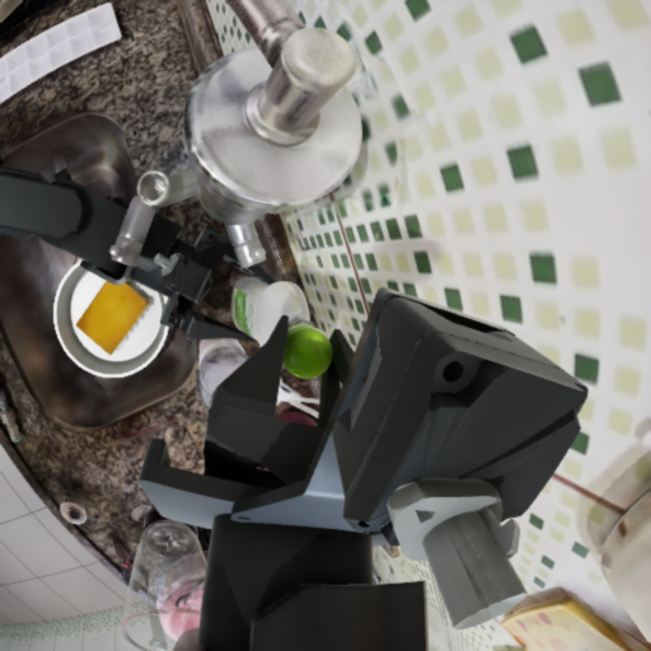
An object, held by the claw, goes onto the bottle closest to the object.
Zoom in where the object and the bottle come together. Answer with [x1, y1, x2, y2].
[190, 230, 350, 390]
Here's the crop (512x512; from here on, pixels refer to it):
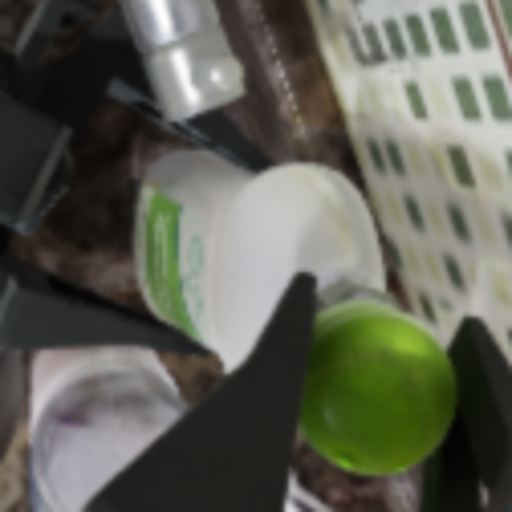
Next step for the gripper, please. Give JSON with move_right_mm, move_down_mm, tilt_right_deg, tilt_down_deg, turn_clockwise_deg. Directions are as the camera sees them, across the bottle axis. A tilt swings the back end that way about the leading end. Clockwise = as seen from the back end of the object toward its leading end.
{"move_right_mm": 17.2, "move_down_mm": 2.9, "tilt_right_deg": 12, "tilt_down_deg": 6, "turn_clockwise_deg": 0}
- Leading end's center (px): (358, 375)
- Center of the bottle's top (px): (363, 332)
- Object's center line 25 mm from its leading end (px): (378, 397)
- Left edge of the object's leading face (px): (283, 380)
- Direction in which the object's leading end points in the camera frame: [-0.19, -0.07, 0.98]
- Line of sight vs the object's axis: 10 deg
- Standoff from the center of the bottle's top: 47 mm
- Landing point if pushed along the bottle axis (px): (288, 325)
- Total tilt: 14 deg
